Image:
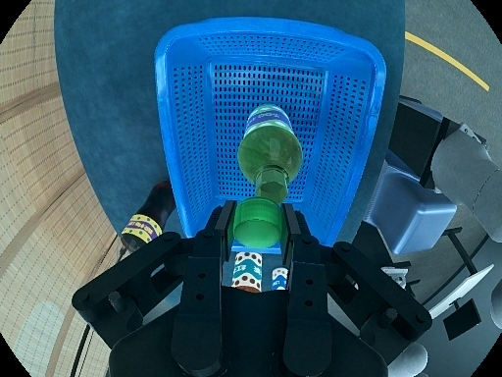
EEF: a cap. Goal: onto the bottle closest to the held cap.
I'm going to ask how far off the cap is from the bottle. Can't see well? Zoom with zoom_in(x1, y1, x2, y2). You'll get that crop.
zoom_in(220, 150, 330, 260)
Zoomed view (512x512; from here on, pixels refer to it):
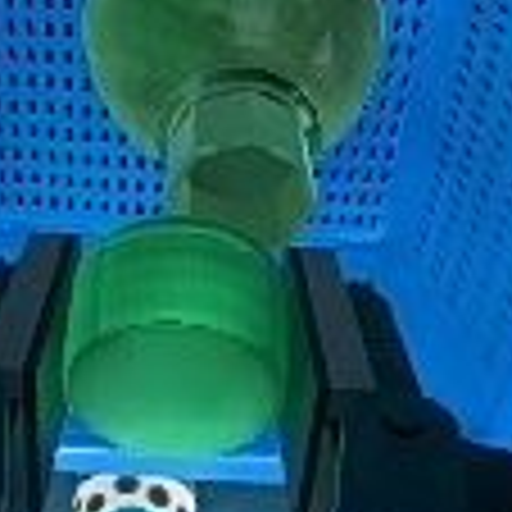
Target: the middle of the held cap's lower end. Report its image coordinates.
(179, 296)
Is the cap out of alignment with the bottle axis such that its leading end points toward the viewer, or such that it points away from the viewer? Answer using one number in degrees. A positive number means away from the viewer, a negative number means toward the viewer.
-3
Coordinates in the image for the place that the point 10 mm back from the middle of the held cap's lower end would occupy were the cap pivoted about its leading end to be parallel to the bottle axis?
(177, 347)
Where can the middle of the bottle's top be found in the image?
(241, 201)
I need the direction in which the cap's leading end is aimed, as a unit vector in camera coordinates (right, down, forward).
[0.07, -0.62, 0.78]
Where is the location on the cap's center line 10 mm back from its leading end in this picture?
(176, 349)
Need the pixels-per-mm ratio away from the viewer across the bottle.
5.0
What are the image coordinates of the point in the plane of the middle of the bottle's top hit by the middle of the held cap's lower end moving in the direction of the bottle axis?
(184, 196)
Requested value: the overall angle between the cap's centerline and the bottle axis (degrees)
3
